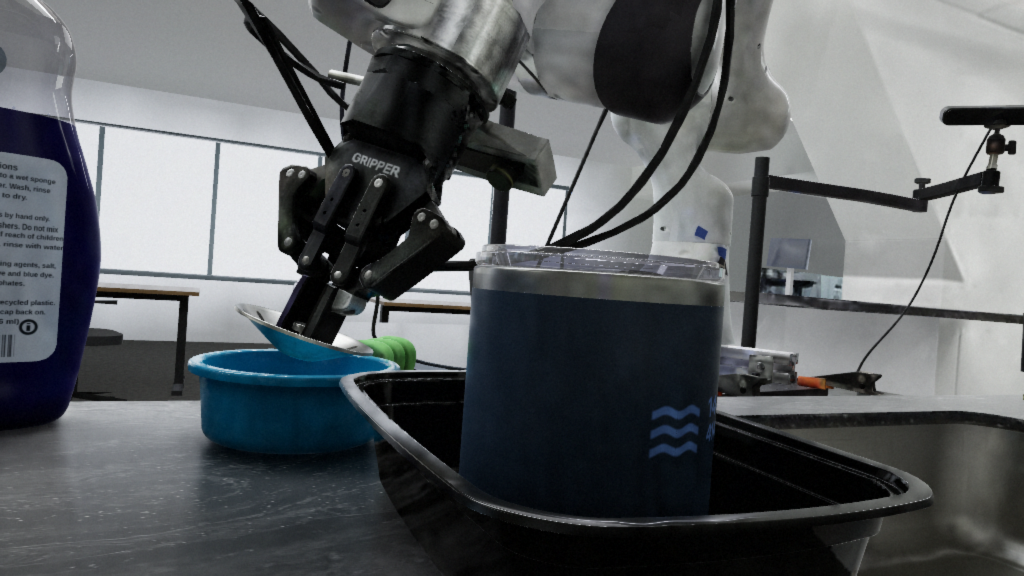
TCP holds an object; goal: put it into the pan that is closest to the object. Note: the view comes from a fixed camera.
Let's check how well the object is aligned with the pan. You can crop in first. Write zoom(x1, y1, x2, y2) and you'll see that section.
zoom(150, 166, 560, 576)
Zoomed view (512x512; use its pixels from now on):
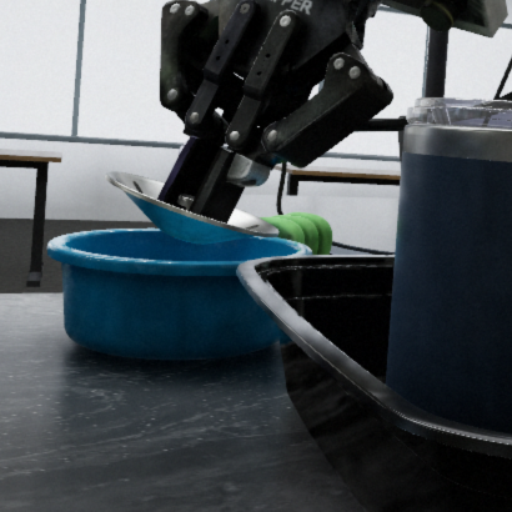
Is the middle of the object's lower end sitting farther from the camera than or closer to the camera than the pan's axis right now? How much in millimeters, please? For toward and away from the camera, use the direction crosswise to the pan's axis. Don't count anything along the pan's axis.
Can't tell exactly from this view: somewhere between 19 mm closer and 1 mm closer. A closer look or another angle would help.
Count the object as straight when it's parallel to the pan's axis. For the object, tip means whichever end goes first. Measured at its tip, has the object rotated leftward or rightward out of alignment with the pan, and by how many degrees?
Leftward, 17°
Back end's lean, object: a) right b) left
a
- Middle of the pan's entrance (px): [186, 243]
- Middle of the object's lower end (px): [181, 238]
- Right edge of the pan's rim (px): [298, 247]
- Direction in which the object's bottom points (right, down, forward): [-0.35, 0.93, -0.04]
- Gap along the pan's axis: 3 mm
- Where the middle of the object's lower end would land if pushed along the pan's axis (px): [180, 244]
